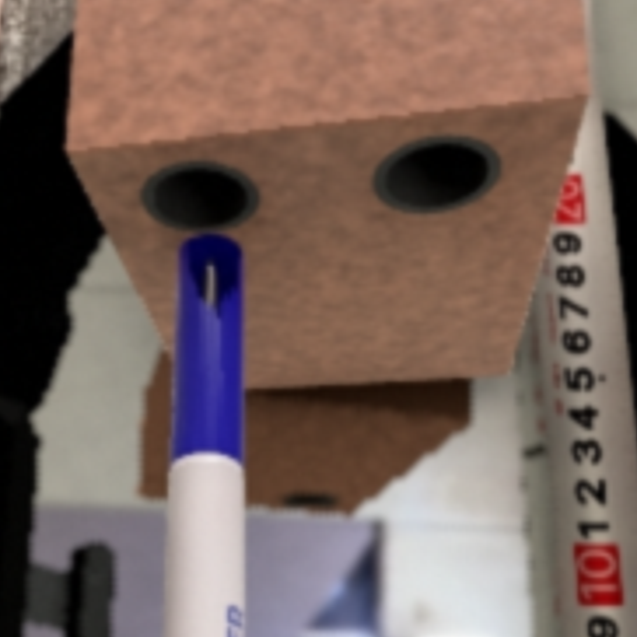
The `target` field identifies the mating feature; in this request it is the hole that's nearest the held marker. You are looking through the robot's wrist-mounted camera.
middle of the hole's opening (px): (200, 199)
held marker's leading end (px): (210, 255)
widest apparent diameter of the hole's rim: 97 px
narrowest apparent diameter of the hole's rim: 58 px
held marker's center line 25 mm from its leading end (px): (208, 390)
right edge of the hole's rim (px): (248, 200)
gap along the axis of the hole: 11.3 mm
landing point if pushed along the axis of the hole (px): (212, 191)

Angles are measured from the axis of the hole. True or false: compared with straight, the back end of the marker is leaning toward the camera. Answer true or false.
true

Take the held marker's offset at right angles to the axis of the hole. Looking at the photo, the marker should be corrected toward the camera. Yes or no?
No

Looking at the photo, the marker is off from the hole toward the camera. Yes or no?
Yes

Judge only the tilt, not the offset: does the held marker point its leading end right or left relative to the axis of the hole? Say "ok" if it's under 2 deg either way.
ok
